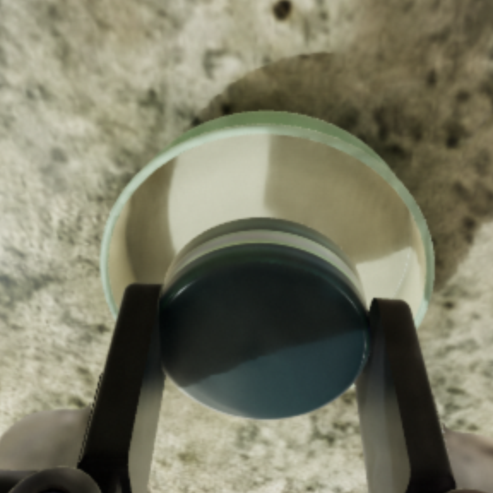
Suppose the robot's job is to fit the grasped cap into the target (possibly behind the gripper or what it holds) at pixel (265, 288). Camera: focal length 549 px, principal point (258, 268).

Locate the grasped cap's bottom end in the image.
(262, 304)
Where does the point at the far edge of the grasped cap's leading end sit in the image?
(258, 376)
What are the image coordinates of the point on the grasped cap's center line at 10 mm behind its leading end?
(261, 336)
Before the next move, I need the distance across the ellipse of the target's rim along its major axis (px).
319 px
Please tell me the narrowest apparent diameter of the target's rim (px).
265 px
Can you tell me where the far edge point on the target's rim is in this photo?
(258, 401)
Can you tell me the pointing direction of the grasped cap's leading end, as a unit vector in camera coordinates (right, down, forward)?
[0.04, -0.56, 0.83]
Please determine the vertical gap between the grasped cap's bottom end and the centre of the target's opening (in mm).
10.5 mm
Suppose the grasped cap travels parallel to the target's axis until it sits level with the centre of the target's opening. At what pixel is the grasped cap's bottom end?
(264, 275)
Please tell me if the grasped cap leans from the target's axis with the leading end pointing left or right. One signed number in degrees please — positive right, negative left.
0
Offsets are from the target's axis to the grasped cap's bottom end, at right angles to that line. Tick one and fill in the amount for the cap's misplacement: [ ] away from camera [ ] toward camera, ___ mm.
Toward camera, 3.5 mm
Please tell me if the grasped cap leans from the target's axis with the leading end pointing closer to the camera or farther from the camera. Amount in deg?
Closer, 1°
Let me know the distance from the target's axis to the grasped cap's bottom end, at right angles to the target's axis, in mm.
3.5 mm
